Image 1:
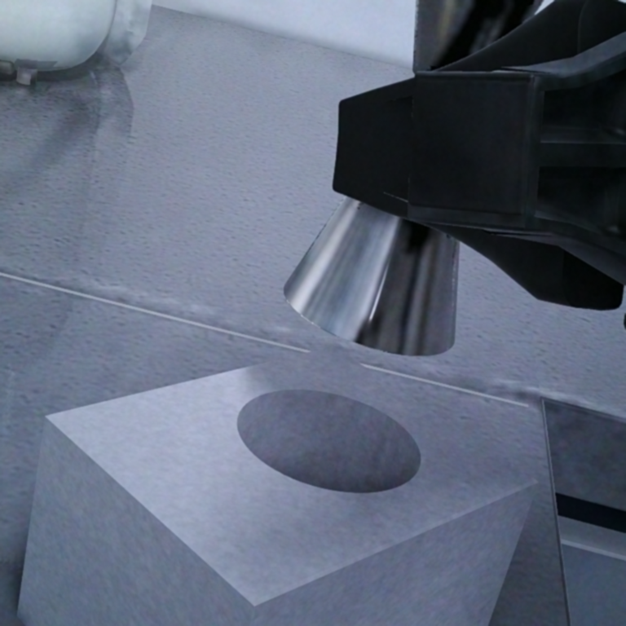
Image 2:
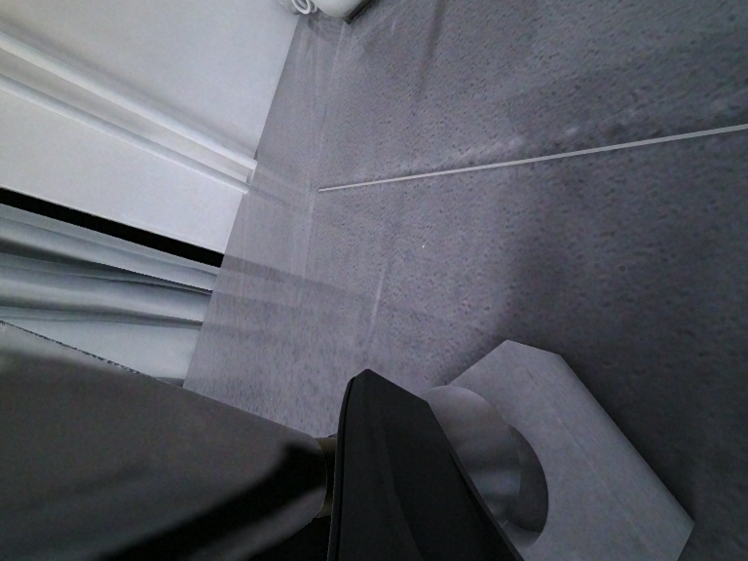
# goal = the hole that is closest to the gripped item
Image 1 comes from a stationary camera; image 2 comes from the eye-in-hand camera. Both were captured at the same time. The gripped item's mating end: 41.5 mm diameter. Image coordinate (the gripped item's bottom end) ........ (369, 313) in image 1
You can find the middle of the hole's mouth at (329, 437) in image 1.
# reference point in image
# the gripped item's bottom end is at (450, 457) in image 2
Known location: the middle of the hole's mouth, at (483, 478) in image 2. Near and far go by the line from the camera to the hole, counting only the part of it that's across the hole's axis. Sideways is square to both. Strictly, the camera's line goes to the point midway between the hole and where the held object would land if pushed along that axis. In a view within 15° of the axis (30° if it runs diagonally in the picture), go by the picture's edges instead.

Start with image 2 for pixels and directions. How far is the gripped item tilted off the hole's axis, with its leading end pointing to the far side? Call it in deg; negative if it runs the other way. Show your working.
Leading end at (450, 457)
50 mm back along its center line: (323, 474)
If it were straight, that would be at (311, 479)
The difference has a component of 12.1 px to the near side
At about 2.96 px/mm, that's 12.1 / 2.96 = 4.1 mm
Its tail end leans asin(4.1 / 50) = 5° that way, so its leading end points to the far side
=> +5
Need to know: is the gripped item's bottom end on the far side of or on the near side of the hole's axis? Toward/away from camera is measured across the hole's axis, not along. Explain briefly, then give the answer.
Image 2: leading end at (450, 457), hole at (483, 478)
Image 1: leading end at (369, 313), hole at (329, 437)
Let g be the gap along the axis, d the offset away from image 2's camera, and s the offset downward in image 2
s ≈ -7.6 mm
In image 2 it looks 7.5 mm out along the axis: 0.52 g + 0.85 d + 0.04 s = 7.5
In image 1 it looks 30.0 mm out along the axis: 0.87 g - 0.31 d - 0.39 s = 30.0
Solving: g = 28.2 mm, d = -8.1 mm
=> near side
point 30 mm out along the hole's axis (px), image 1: (359, 324)
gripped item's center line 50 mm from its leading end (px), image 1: (438, 107)
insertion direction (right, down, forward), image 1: [-0.21, 0.89, 0.41]
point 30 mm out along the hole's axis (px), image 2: (433, 490)
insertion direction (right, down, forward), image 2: [0.72, 0.25, 0.65]
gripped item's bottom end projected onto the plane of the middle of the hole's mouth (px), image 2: (495, 450)
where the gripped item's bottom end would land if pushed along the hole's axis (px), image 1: (341, 417)
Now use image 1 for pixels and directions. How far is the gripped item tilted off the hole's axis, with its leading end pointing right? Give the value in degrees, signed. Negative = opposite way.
-4
